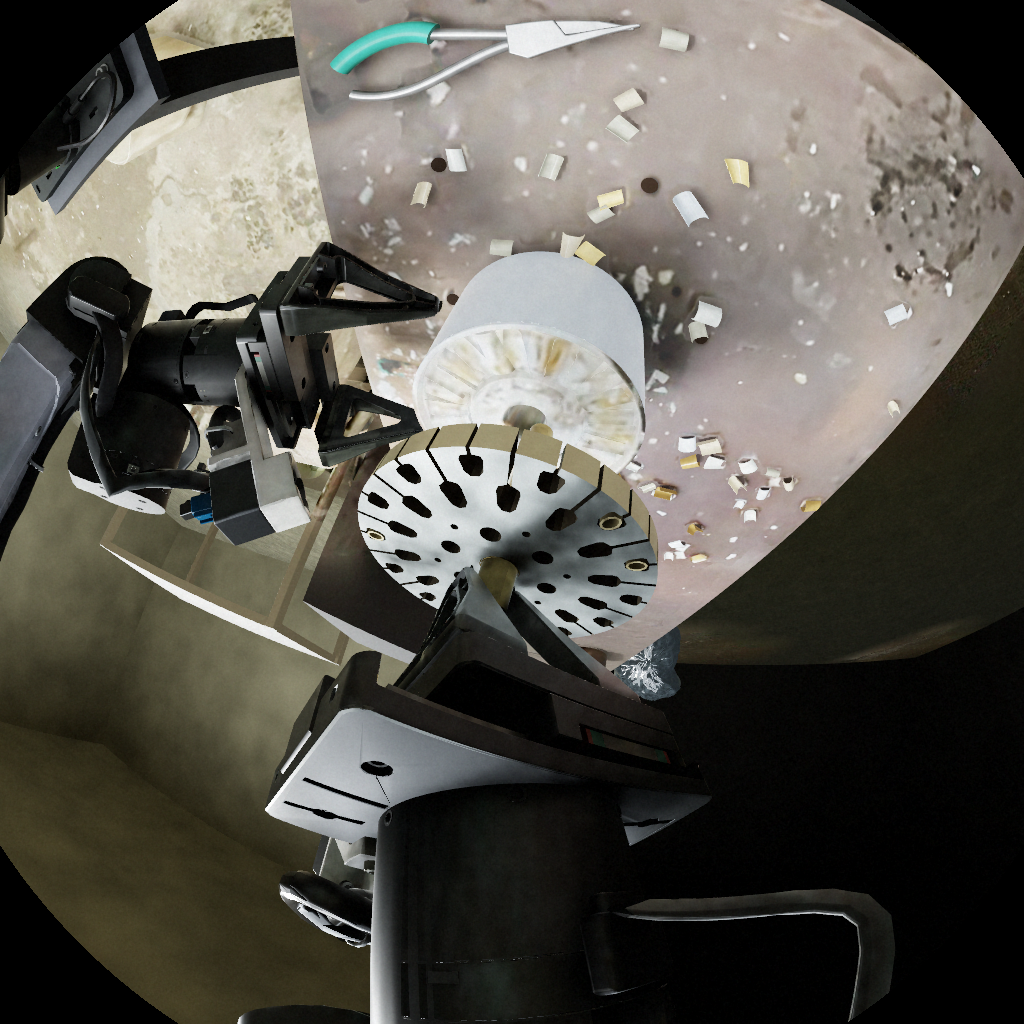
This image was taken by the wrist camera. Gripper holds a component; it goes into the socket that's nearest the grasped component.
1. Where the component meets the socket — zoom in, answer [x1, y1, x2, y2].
[480, 350, 630, 500]
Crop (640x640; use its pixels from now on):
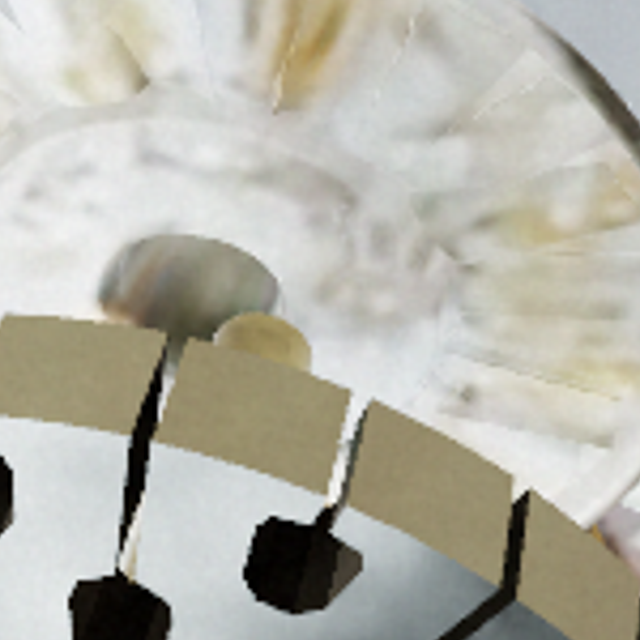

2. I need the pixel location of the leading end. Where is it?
(263, 353)

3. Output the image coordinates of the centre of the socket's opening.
(194, 305)

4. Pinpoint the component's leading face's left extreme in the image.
(213, 339)

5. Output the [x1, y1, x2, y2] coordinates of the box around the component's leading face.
[212, 311, 313, 393]

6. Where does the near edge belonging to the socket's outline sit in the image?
(208, 239)

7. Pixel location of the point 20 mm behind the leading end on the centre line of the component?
(232, 453)

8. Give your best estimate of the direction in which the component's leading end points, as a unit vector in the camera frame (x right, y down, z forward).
[0.24, -0.73, 0.64]

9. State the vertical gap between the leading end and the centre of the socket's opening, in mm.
7 mm

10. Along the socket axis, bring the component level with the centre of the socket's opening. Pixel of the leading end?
(271, 314)

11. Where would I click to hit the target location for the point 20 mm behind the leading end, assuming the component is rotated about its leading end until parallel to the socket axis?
(236, 473)

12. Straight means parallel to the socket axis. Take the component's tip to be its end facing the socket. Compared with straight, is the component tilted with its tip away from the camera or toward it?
It's tilted with its tip away from the camera.

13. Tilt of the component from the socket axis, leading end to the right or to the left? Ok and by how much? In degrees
Right, 3 deg

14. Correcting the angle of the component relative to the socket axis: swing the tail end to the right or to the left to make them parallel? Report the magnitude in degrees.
Right, 3 deg

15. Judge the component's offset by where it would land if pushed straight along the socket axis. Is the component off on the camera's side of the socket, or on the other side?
the camera's side

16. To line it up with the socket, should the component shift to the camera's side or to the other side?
the other side
